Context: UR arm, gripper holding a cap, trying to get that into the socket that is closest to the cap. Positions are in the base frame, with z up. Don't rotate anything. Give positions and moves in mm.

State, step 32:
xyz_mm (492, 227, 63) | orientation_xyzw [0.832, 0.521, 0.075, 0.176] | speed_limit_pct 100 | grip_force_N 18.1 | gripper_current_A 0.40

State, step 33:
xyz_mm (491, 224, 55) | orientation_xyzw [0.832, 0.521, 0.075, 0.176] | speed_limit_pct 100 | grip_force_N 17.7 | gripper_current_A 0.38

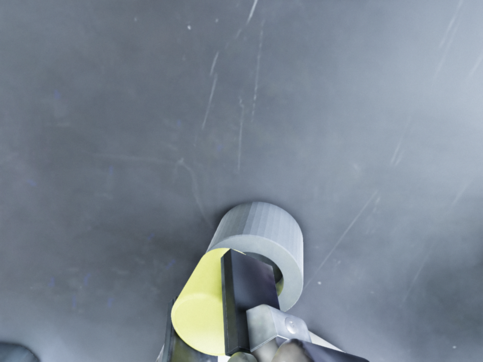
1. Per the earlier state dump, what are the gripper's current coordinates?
(491, 224, 55)
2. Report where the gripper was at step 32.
(492, 227, 63)
